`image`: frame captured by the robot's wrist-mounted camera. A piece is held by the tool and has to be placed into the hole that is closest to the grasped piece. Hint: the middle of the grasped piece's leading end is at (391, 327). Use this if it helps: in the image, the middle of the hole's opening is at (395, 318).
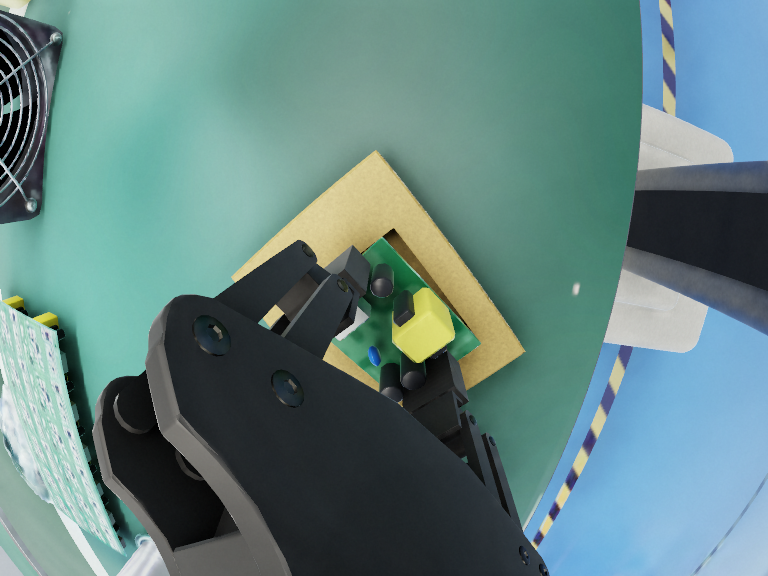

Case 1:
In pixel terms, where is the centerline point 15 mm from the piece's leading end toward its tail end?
(391, 354)

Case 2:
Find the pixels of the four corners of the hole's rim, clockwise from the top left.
(309, 293), (393, 227), (480, 342), (395, 397)

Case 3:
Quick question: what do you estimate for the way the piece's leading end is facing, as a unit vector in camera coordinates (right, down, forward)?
[0.03, -0.41, 0.91]

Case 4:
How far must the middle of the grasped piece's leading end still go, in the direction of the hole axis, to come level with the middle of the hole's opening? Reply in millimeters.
7.5 mm

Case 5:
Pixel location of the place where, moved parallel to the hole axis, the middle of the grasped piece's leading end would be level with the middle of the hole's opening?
(394, 320)

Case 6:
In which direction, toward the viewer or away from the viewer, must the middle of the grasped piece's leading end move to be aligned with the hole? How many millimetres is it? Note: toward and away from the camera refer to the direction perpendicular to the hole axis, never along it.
toward, 0.5 mm

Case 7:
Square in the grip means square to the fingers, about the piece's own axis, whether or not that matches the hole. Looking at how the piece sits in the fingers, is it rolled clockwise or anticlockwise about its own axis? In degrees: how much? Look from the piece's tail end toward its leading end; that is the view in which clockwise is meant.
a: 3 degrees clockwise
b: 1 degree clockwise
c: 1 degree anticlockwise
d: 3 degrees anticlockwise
d

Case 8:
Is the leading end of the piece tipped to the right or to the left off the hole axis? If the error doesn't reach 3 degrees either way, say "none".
left

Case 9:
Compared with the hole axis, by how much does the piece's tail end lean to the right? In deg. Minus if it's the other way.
8

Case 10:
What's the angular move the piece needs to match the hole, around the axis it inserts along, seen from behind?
4 degrees clockwise

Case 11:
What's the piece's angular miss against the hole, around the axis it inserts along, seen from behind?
4 degrees counterclockwise

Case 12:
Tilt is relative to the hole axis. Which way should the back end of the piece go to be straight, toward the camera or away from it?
Toward the camera, by 9°.

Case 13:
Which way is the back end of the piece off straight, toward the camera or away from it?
Away from the camera, by 9°.

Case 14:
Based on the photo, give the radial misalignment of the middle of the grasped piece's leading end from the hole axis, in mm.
0.5 mm
